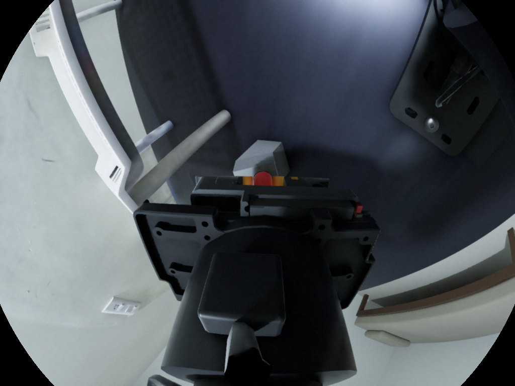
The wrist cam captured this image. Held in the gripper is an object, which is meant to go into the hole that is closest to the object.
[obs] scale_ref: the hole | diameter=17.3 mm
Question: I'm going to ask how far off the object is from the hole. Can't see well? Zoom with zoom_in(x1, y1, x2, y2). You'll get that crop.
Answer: zoom_in(220, 140, 320, 240)
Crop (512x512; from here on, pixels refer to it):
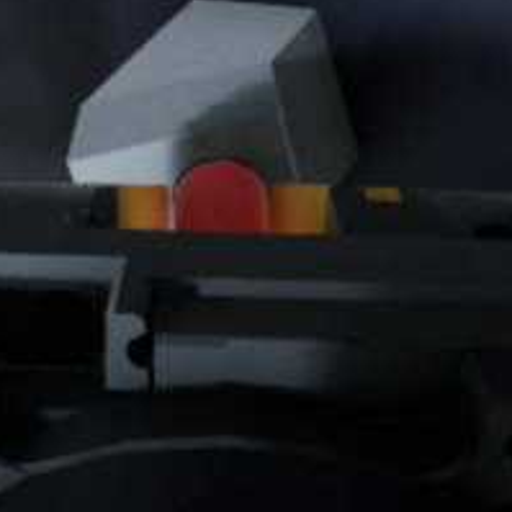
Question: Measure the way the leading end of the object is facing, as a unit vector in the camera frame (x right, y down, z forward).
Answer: [0.03, -0.57, 0.82]
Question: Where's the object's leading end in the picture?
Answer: [221, 199]
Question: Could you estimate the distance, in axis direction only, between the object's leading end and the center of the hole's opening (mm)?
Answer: 11
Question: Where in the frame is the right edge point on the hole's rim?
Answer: [267, 198]
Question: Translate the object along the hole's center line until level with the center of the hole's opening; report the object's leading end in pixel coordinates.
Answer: [220, 168]
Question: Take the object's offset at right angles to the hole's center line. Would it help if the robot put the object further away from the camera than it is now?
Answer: Yes
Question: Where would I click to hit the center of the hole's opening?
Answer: [219, 198]
